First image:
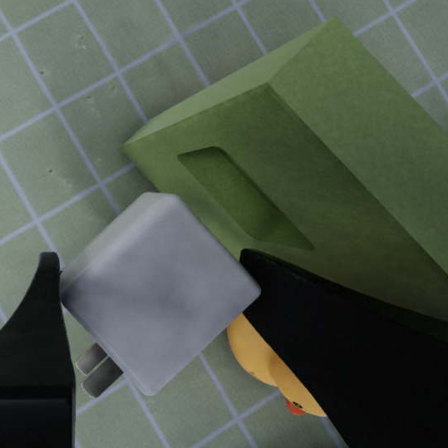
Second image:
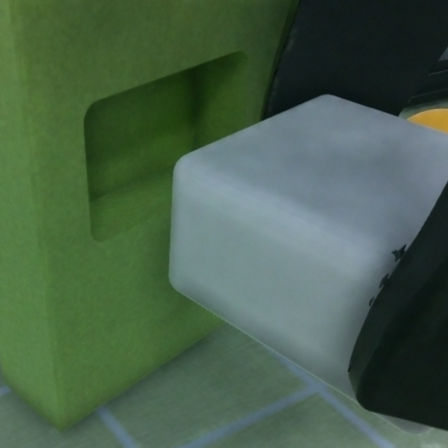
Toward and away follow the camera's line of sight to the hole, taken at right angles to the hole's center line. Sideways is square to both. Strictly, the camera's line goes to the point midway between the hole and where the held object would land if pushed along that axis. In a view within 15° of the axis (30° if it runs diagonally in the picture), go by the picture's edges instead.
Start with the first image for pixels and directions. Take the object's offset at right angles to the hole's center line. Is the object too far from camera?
Yes
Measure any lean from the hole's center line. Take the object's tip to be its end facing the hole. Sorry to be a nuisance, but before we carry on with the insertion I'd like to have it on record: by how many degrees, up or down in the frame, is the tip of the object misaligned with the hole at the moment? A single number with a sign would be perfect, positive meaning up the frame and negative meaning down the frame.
-2°
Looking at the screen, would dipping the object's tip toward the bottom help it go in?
No
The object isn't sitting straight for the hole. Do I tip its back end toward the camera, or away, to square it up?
Toward
